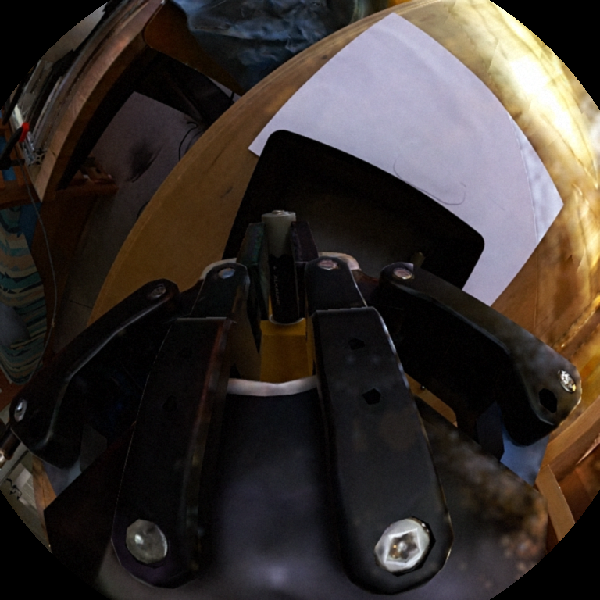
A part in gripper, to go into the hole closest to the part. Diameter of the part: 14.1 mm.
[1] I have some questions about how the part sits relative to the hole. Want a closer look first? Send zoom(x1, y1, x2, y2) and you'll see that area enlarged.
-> zoom(180, 200, 370, 390)
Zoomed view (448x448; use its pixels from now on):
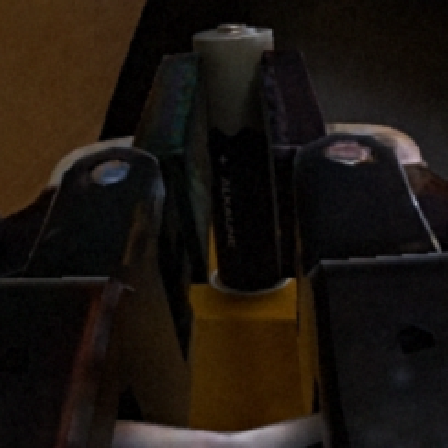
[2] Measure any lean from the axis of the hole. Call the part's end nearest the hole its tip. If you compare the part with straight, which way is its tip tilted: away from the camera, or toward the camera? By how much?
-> Away from the camera, 5 degrees
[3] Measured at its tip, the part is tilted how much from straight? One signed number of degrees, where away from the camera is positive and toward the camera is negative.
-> +5°
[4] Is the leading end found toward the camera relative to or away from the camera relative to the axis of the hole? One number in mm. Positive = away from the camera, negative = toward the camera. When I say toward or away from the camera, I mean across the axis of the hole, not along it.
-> -4.9
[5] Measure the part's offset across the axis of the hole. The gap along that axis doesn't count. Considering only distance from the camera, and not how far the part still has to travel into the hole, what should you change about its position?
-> Move it farther from the camera
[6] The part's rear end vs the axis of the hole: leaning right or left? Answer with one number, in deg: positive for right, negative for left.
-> 0
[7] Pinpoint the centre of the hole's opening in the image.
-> (251, 275)
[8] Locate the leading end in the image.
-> (251, 274)
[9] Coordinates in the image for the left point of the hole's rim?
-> (213, 278)
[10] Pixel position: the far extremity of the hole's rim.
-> (250, 260)
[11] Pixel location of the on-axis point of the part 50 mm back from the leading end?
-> (231, 27)
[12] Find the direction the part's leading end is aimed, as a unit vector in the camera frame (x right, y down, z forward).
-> [0.05, 0.89, 0.45]
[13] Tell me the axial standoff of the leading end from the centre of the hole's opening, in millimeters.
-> 2.6 mm
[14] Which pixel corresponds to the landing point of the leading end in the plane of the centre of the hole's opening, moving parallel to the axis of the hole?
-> (252, 285)
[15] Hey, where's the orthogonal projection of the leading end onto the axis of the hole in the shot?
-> (250, 264)
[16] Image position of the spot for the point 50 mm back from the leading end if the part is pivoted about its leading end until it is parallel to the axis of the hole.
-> (233, 25)
